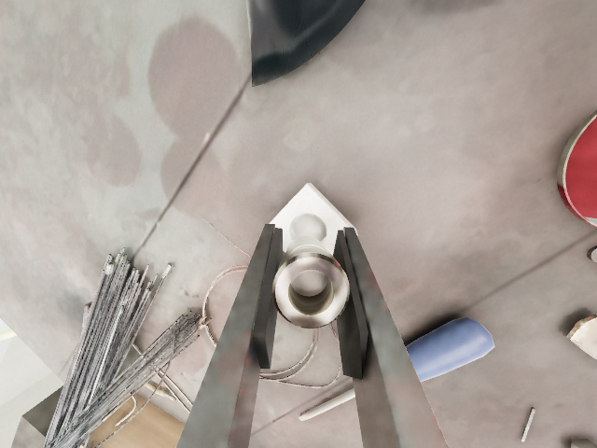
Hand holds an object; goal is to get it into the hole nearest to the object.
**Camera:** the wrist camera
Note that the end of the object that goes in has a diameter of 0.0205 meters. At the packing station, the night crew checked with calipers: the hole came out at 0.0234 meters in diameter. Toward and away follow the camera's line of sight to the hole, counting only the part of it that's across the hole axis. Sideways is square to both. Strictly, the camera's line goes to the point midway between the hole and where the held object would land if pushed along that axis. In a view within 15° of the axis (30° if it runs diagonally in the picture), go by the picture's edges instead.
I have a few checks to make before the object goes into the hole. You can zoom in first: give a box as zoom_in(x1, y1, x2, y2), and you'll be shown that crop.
zoom_in(180, 170, 370, 360)
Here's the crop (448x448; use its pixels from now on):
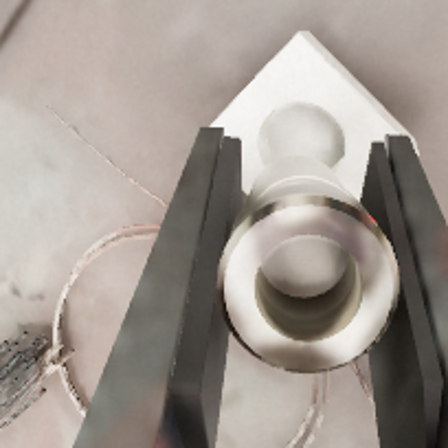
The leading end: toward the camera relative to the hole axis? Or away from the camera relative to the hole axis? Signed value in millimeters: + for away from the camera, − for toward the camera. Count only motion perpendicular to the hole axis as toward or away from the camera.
+4
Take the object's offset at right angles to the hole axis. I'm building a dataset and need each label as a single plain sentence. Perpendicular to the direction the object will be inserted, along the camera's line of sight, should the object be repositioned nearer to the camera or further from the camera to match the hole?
It should be repositioned nearer to the camera.
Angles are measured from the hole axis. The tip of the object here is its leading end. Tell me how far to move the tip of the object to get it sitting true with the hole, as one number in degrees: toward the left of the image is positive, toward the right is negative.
-6.5°
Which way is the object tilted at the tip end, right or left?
Left
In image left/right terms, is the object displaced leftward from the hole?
No
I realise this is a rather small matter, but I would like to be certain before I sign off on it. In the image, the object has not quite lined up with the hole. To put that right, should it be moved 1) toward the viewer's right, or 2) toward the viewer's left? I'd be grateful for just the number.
2
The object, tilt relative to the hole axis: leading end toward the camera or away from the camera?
Away
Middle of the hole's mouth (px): (300, 145)
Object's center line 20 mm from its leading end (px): (301, 228)
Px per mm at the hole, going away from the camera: 3.6
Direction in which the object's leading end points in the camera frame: [0.00, -0.05, 1.00]
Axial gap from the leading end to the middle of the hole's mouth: 23 mm
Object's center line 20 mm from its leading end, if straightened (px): (275, 246)
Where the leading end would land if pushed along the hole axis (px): (312, 169)
